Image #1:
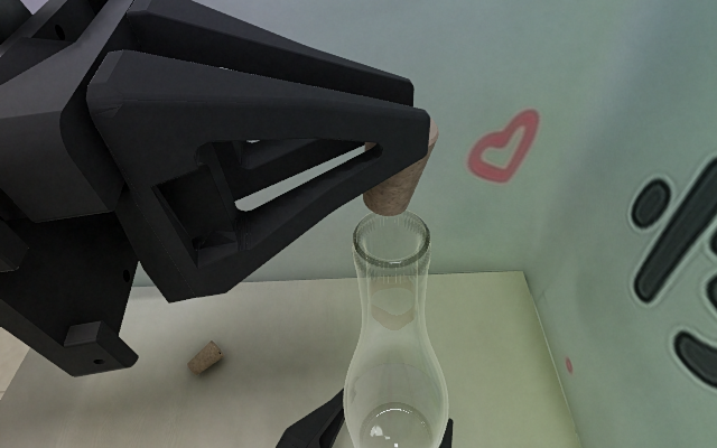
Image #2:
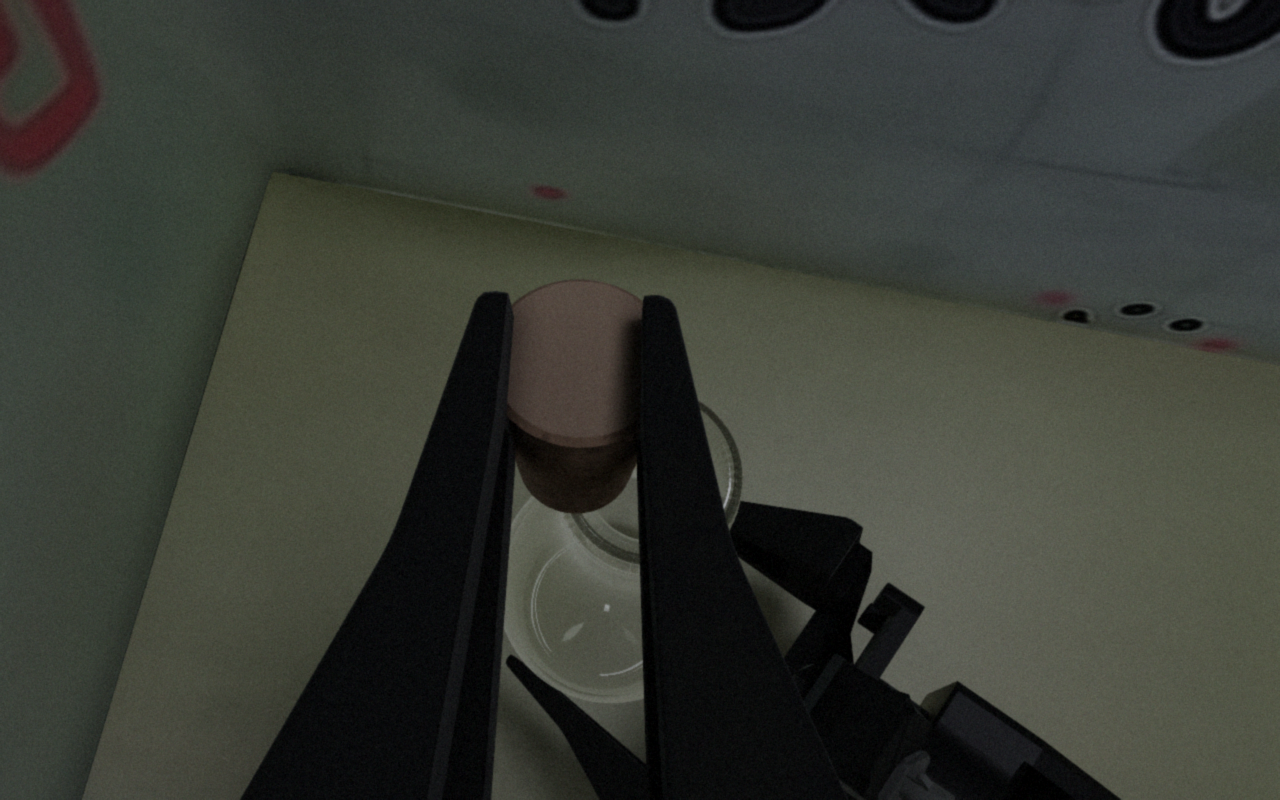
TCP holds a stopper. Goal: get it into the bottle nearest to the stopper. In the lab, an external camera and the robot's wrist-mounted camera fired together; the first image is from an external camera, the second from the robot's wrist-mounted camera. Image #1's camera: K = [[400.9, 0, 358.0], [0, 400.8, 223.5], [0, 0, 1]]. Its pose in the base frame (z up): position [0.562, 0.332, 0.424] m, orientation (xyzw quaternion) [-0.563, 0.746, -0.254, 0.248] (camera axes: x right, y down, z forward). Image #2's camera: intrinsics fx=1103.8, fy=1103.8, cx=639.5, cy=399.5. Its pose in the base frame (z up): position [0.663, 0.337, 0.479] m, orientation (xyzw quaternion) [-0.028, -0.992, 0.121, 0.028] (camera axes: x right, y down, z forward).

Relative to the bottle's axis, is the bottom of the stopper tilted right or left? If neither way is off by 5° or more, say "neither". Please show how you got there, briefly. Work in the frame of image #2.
Bottom at [575, 461]
30 mm back along its center line: [580, 369]
If it were straight, that would be at [573, 415]
The difference has a component of 5.8 px right
At about 8.23 px/mm, that's 5.8 / 8.23 = 0.7 mm
Its rear end leans asin(0.7 / 30) = 1° that way, so its bottom points left
=> neither
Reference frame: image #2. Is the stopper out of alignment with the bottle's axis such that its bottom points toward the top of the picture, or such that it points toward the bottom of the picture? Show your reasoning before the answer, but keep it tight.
Bottom at [575, 461]
30 mm back along its center line: [580, 369]
If it were straight, that would be at [573, 415]
The difference has a component of 46.5 px toward the top of the picture
At about 7.96 px/mm, that's 46.5 / 7.96 = 5.8 mm
Its rear end leans asin(5.8 / 30) = 11° that way, so its bottom points toward the bottom of the picture
=> Down
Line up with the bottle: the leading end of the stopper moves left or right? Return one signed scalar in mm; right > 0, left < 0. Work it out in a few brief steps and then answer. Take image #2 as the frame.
Bottom at [575, 461], bottle at [653, 472]
Gap along the axis ≈ 5.0 mm
Pushed straight in, it lands at [575, 467]
Its miss has a component of 77.3 px left
Scale that way ≈ 6.59 px/mm
Offset = 77.3 / 6.59 = 11.7 mm
=> 11.7
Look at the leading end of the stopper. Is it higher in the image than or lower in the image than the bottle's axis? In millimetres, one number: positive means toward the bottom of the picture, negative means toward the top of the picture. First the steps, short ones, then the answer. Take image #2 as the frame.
Bottom at [575, 461], bottle at [653, 472]
Gap along the axis ≈ 5.0 mm
Pushed straight in, it lands at [575, 467]
Its miss has a component of 4.6 px toward the top of the picture
Scale that way ≈ 6.5 px/mm
Offset = 4.6 / 6.5 = 0.7 mm
=> -0.7
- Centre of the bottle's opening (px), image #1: [391, 234]
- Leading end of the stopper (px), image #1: [385, 201]
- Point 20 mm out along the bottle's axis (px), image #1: [389, 194]
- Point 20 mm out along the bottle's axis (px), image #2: [662, 446]
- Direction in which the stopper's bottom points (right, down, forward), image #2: [-0.07, 0.43, 0.90]
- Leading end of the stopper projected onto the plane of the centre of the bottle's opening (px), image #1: [385, 210]
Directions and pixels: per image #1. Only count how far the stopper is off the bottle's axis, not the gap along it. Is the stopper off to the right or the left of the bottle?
It's off to the left.
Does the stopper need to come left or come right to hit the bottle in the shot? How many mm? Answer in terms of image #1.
Right, 1.7 mm
